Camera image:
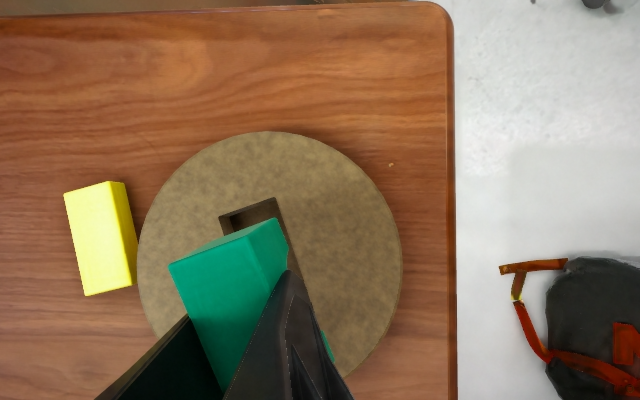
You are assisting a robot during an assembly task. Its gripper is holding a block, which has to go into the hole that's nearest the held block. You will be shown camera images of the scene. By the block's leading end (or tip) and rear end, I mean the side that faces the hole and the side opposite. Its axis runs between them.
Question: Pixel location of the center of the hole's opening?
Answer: (265,265)

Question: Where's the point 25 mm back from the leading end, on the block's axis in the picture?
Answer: (248,333)

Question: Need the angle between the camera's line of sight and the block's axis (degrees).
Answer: 30°

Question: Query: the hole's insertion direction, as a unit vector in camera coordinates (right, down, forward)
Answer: [0.07, 0.04, 1.00]

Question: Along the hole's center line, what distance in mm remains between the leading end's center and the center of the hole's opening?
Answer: Can't tell exactly when looking along the axis: roughly 35 to 54 mm. A side view would settle it.

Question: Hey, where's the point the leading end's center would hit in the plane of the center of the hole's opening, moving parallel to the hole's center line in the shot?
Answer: (289,281)

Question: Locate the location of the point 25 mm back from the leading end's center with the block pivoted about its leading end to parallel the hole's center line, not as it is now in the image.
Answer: (257,319)

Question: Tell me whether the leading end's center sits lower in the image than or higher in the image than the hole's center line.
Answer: lower

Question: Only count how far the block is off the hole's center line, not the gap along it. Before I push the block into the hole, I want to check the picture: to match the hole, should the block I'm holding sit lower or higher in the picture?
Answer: higher

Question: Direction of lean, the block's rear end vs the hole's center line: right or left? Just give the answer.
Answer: left

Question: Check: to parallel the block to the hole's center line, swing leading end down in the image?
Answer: yes

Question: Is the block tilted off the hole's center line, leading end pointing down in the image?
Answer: no

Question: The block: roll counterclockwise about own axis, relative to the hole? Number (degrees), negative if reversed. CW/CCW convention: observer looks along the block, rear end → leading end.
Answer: 1

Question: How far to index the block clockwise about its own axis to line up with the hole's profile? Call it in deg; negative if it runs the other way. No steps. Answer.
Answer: 1

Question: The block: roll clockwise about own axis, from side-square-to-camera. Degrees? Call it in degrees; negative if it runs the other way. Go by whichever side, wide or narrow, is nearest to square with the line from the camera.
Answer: 33
